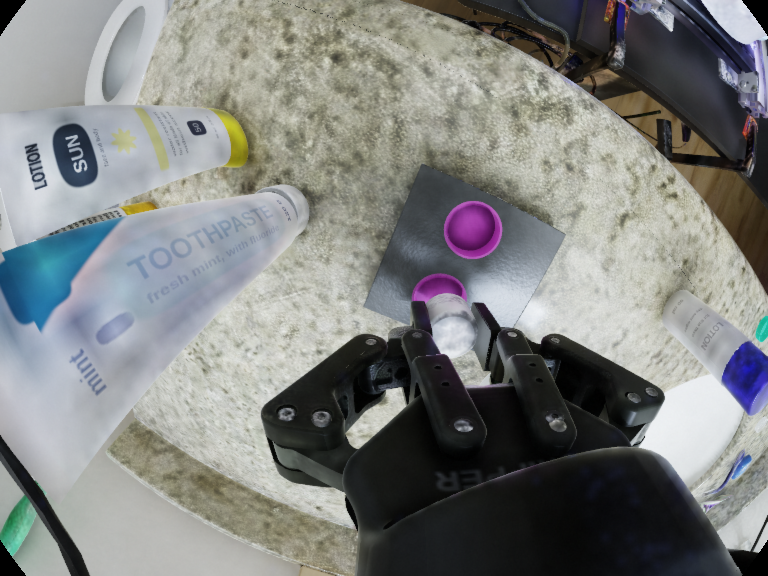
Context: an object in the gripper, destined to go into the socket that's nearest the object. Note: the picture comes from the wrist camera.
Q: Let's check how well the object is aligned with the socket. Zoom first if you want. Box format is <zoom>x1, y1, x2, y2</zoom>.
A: <zoom>380, 250, 480, 350</zoom>
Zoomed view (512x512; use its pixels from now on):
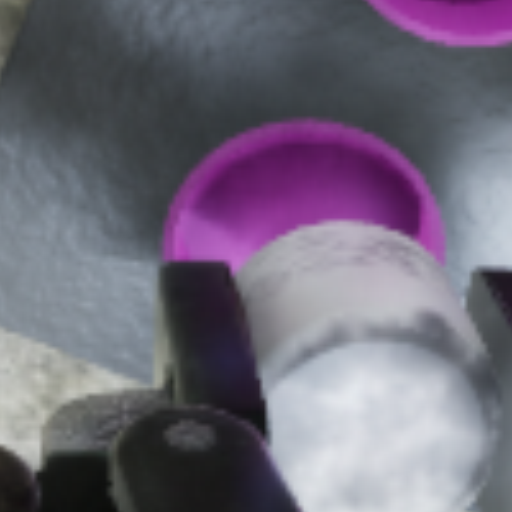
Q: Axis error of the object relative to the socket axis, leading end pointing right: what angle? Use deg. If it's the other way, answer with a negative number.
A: -6
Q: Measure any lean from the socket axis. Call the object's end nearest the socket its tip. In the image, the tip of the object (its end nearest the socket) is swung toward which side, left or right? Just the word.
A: left
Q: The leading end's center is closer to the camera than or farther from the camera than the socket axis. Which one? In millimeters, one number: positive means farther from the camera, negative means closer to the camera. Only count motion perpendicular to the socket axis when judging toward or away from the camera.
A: 3
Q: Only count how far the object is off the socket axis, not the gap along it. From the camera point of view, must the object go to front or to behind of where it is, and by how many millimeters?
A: To front, 3 mm
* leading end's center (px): (335, 342)
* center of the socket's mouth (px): (304, 254)
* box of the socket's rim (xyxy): [174, 131, 432, 368]
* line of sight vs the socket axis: 24 deg
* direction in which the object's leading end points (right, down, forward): [0.02, -0.37, 0.93]
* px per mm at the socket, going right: 8.5
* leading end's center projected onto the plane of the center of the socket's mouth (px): (329, 278)
